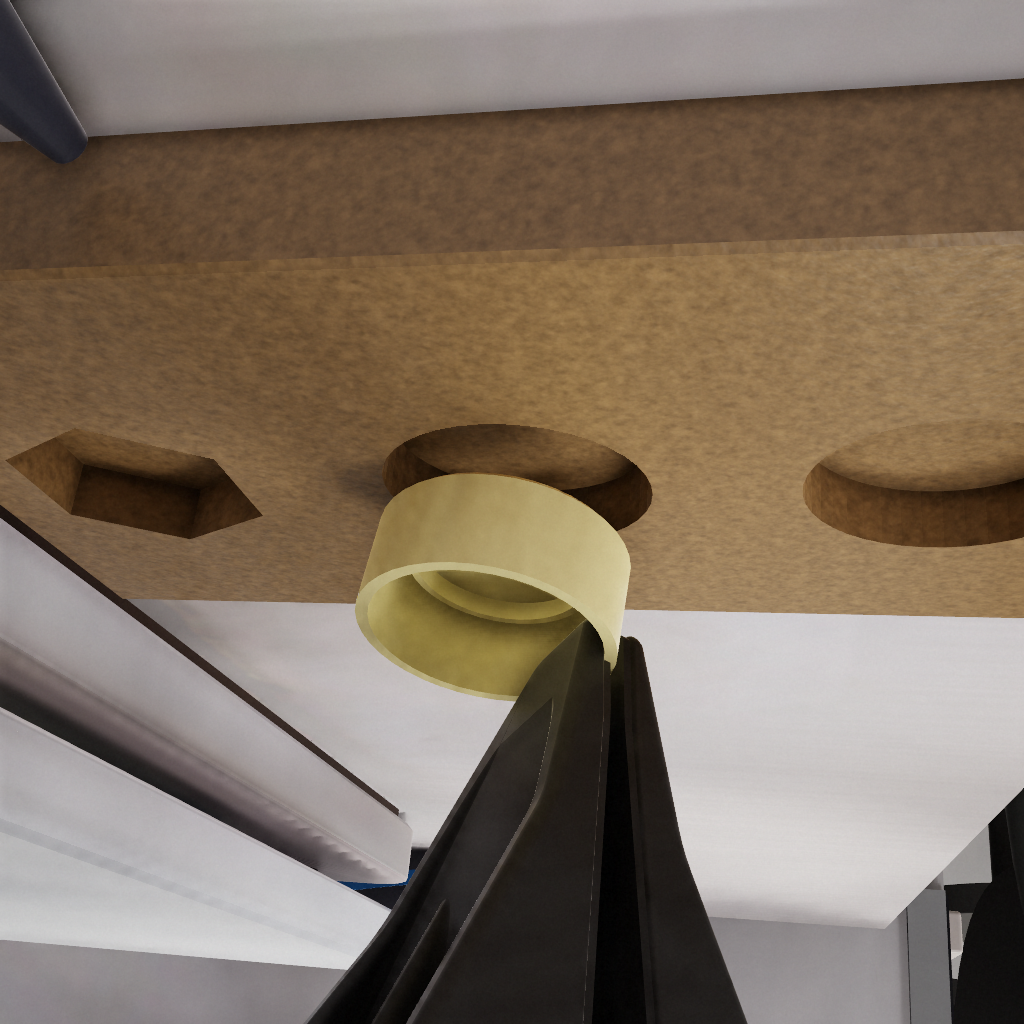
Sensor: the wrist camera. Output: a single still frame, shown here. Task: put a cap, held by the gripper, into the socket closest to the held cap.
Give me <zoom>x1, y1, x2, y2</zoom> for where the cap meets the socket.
<zoom>250, 260, 700, 710</zoom>
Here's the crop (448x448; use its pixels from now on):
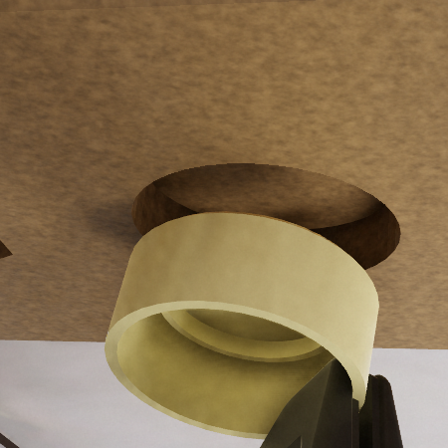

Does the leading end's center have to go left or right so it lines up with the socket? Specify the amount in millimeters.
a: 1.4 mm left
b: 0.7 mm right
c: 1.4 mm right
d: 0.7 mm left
b

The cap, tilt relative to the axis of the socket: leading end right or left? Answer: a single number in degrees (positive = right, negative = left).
+5.7

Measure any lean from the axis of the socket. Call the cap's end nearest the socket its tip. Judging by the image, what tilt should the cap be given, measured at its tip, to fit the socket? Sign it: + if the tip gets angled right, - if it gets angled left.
-5.7°

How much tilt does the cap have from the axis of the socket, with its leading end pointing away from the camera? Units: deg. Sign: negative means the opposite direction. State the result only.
+10.8

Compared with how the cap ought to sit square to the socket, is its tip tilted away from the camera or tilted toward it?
Away from the camera

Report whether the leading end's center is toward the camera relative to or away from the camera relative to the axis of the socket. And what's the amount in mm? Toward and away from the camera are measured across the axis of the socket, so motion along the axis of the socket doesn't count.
Away, 3.4 mm

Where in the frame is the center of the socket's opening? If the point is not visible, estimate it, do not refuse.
(265, 228)

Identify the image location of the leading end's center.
(254, 284)

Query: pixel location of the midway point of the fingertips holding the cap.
(337, 393)

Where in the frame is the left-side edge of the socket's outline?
(131, 215)

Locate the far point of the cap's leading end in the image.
(245, 348)

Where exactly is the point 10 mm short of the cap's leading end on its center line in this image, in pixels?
(238, 354)

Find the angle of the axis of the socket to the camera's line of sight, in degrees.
64.7 deg

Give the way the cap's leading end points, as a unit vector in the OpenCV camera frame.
[0.18, -0.80, 0.57]

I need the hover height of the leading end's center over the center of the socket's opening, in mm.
6.2 mm

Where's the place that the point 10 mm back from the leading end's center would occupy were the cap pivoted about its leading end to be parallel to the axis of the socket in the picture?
(246, 361)

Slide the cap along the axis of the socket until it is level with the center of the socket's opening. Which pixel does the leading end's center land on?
(258, 239)

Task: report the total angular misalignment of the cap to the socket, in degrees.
12.2 deg
